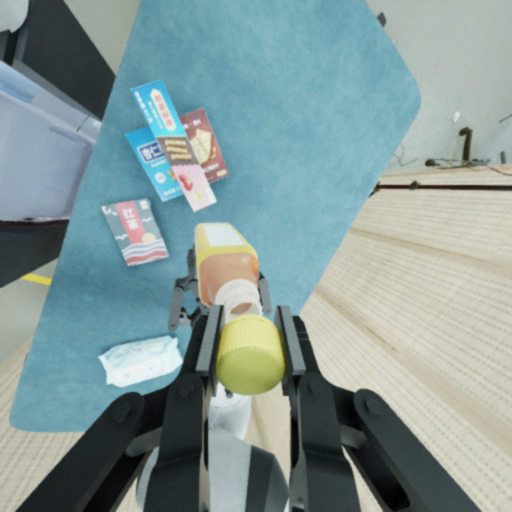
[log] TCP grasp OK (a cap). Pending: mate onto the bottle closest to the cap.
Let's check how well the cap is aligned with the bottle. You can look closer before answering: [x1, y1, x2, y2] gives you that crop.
[190, 280, 320, 410]
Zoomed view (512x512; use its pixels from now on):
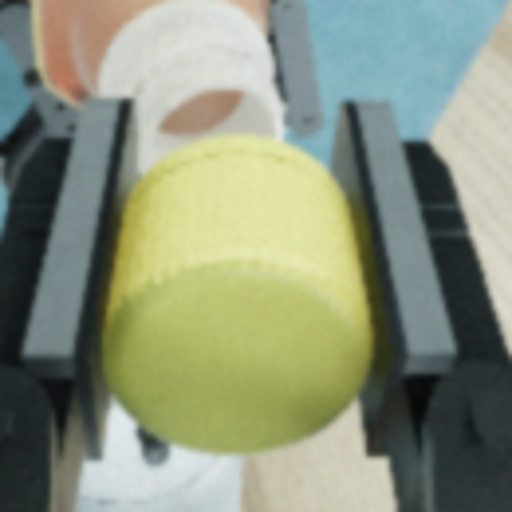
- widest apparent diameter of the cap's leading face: 226 px
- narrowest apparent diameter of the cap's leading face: 180 px
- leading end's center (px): [236, 226]
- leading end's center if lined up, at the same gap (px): [254, 246]

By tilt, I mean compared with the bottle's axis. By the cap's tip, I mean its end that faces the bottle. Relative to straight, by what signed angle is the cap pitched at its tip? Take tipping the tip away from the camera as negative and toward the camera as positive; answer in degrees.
-5°
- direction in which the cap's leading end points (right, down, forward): [-0.04, -0.33, 0.94]
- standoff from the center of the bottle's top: 23 mm
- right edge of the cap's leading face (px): [345, 196]

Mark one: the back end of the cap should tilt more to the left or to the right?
right

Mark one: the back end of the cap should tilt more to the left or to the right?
right

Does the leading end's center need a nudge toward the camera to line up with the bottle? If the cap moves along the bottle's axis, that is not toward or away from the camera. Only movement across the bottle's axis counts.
no

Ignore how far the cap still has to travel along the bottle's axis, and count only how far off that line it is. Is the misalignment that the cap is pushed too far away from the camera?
No

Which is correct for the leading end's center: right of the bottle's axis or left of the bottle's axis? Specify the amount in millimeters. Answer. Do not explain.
left, 1 mm

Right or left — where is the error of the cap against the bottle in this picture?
Left
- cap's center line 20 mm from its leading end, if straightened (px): [284, 351]
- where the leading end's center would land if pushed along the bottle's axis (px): [198, 125]
